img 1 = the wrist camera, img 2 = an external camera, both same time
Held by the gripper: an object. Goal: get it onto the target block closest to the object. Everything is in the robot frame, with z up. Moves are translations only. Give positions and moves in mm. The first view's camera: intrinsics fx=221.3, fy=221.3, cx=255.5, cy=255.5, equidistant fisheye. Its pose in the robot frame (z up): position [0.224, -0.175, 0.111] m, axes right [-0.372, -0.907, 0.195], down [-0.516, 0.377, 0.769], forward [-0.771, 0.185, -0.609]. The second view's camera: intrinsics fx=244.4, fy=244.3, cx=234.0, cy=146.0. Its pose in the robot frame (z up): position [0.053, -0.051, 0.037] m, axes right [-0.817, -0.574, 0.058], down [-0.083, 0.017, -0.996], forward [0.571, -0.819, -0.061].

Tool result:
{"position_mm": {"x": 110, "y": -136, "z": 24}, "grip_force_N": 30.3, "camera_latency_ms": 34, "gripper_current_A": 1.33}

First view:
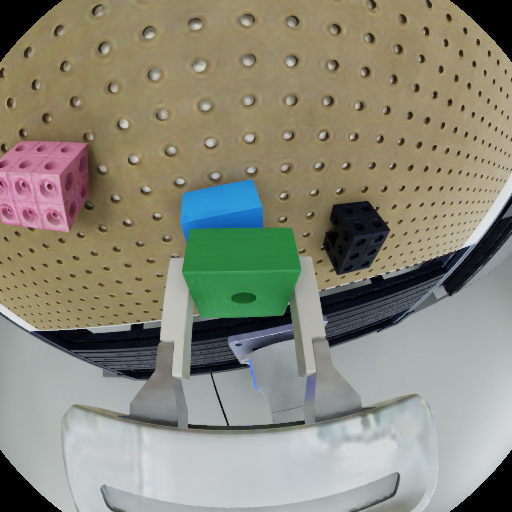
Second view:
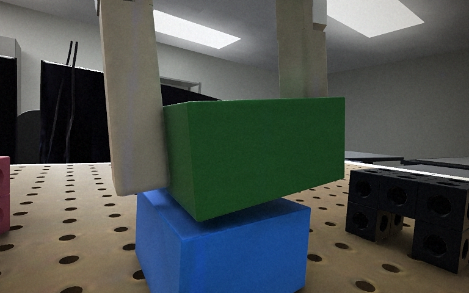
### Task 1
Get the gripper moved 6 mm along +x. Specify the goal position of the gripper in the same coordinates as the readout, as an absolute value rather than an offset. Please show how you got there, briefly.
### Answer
Now at {"x": 110, "y": -136, "z": 24}
Move by {"x": 6, "y": 0, "z": 0}
x: 110 + 6 = 116
y: -136 + 0 = -136
z: 24 + 0 = 24
Final answer: {"x": 116, "y": -136, "z": 24}
